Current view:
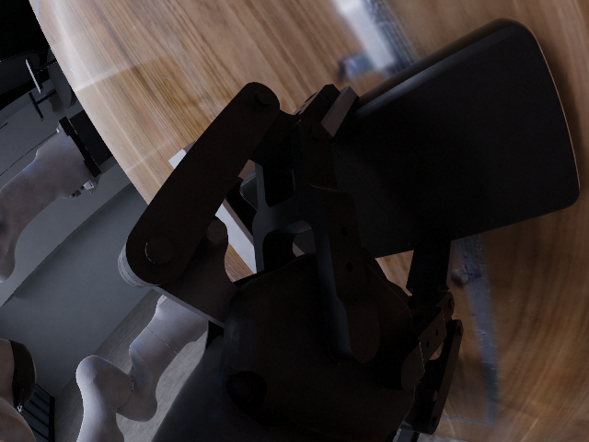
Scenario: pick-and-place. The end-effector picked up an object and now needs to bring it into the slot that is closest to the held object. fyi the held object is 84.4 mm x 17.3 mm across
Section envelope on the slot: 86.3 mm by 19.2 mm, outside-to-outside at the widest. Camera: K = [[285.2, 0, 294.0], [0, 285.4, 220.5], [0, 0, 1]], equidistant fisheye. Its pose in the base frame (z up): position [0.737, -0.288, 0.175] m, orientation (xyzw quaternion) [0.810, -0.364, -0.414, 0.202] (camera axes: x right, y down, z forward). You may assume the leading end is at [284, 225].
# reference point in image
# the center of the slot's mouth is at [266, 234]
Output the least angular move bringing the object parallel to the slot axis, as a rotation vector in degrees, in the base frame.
[-2, -3, -9]
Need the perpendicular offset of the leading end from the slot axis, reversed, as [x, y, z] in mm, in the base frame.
[-2.2, -4.3, 2.0]
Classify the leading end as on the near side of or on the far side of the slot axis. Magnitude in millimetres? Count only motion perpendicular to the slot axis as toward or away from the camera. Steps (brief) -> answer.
Leading end at [284, 225], slot at [266, 234]
Gap along the axis ≈ 22.1 mm
Pushed straight in, it lands at [264, 227]
Its miss has a component of 1.3 px to the near side
Scale that way ≈ 1.08 px/mm
Offset = 1.3 / 1.08 = 1.2 mm
Answer: near side, 1.2 mm
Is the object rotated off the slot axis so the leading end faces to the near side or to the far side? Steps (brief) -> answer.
Leading end at [284, 225]
50 mm back along its center line: [339, 203]
If it were straight, that would be at [344, 218]
The difference has a component of 2.2 px to the near side
At about 1.07 px/mm, that's 2.2 / 1.07 = 2.1 mm
Its tail end leans asin(2.1 / 50) = 2° that way, so its leading end points to the far side
Answer: far side
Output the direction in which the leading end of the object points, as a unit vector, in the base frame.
[-0.95, 0.29, 0.07]
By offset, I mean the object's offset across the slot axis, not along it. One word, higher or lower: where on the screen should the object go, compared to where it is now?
lower
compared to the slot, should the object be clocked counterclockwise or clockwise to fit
clockwise
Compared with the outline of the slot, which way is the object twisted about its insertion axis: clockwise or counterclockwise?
It's twisted counterclockwise.
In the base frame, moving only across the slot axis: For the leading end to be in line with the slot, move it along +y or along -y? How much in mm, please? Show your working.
Move toward the bottom of the picture ≈ 5.1 mm, along [-0.36, -0.72, 0.59]
Move to the far side ≈ 1.2 mm, along [-0.26, -0.53, -0.81]
y: 5.1 × -0.72 + 1.2 × -0.53 = -4.3 mm
Answer: -y, 4.3 mm
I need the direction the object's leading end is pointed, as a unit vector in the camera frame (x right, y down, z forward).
[-0.63, 0.25, 0.73]
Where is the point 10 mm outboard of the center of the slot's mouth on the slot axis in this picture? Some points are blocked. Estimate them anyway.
[275, 233]
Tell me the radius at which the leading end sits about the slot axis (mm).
5.2 mm
